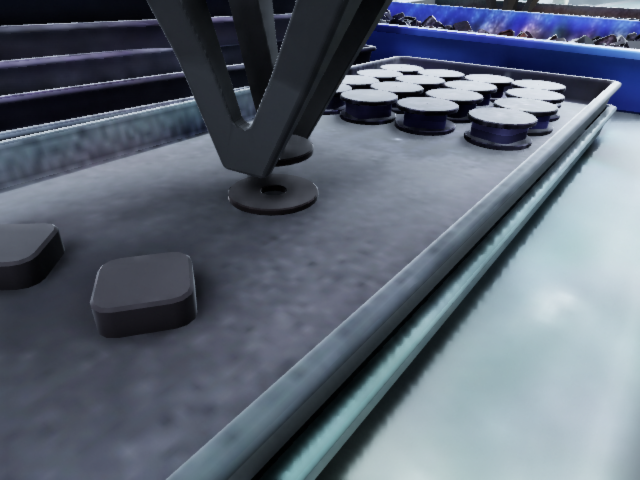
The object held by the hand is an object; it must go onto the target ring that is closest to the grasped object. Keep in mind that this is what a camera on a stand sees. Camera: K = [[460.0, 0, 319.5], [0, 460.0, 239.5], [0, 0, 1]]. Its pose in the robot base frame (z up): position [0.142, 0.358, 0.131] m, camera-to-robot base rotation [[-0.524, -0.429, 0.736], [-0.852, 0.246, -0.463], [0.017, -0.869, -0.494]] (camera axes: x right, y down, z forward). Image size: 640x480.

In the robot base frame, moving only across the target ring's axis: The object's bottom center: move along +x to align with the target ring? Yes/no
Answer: No
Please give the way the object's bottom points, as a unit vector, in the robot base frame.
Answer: [0.00, 0.01, -1.00]
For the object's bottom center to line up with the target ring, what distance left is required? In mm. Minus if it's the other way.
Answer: -1
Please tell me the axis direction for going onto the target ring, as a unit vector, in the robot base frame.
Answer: [0.00, 0.00, -1.00]
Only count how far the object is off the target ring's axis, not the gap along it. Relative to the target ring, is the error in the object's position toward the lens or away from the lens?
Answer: Away from the lens
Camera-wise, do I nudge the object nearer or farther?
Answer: nearer
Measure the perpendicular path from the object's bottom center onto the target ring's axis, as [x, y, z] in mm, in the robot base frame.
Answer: [-5.3, 1.2, 0.0]
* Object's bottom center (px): (268, 151)
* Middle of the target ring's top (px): (273, 189)
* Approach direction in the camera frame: [-0.02, 0.87, 0.49]
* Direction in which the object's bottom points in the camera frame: [-0.03, 0.87, 0.49]
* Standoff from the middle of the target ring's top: 11 mm
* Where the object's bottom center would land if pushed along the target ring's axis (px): (269, 183)
